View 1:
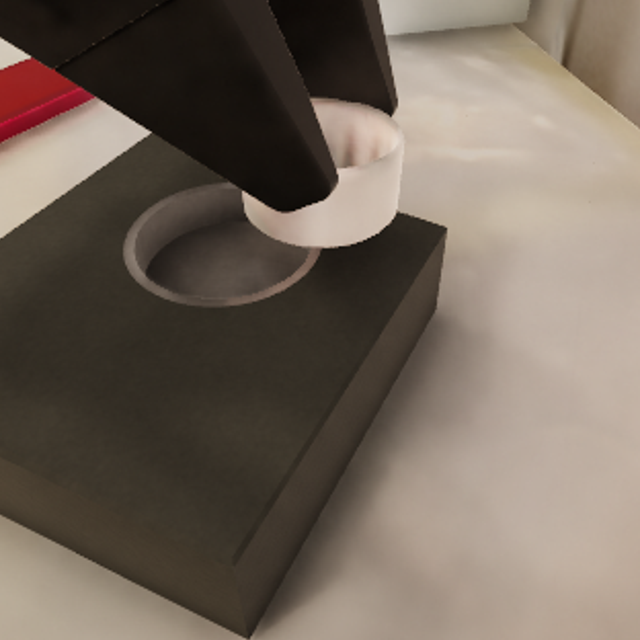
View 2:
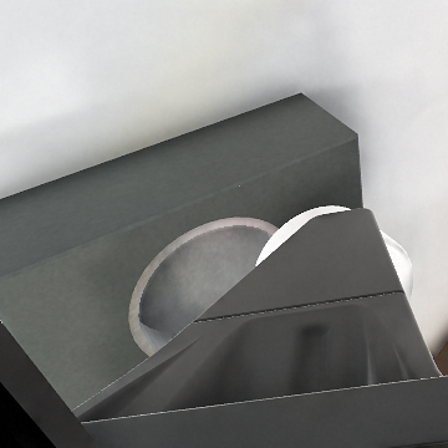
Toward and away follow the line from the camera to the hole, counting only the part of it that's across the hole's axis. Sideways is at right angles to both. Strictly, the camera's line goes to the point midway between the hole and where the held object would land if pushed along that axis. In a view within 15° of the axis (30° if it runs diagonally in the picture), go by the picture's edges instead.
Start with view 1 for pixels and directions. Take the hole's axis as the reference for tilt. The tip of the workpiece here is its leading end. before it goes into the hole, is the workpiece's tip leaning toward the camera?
yes
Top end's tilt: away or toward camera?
away
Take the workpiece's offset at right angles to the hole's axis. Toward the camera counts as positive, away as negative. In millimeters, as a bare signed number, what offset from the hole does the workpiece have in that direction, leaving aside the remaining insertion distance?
5.0
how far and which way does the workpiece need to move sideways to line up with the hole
17.9 mm left
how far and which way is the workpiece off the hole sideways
17.9 mm right
